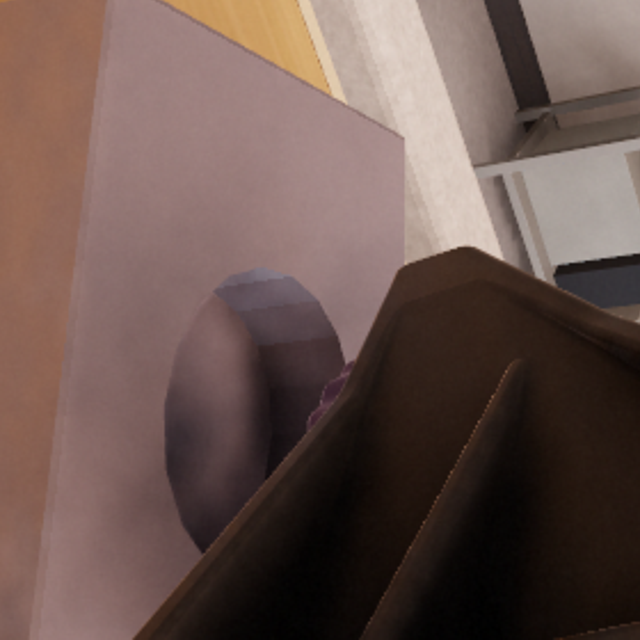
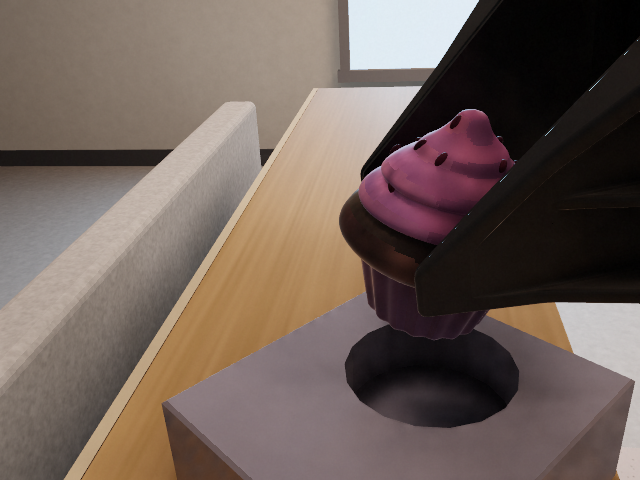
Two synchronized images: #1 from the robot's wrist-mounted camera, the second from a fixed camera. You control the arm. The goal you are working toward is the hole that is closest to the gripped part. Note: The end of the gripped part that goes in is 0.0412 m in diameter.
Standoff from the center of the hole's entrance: 13.0 mm
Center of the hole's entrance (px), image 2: [430, 367]

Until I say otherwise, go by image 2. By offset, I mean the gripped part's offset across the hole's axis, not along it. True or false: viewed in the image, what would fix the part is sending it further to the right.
True

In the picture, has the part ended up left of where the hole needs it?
Yes
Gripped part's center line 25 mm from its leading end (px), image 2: [441, 227]
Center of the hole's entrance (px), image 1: [270, 418]
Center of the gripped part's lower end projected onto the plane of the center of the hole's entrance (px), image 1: [300, 464]
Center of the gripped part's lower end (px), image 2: [422, 305]

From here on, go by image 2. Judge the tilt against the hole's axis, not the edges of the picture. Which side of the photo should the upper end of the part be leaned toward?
The left.

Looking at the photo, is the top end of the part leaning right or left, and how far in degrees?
Right, 10°
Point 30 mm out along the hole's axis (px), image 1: [440, 402]
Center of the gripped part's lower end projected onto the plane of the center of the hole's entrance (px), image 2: [421, 344]
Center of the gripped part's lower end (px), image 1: [370, 459]

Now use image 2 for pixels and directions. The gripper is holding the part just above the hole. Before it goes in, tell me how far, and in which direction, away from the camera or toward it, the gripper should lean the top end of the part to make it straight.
2 degrees, away from the camera

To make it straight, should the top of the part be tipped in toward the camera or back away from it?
It should be tipped 2 degrees back away from the camera.
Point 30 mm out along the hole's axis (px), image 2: [433, 270]

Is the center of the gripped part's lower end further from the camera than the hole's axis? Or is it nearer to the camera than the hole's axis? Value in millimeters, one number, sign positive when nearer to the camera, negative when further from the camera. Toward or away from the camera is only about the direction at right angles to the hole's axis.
-10.3

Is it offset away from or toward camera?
Away
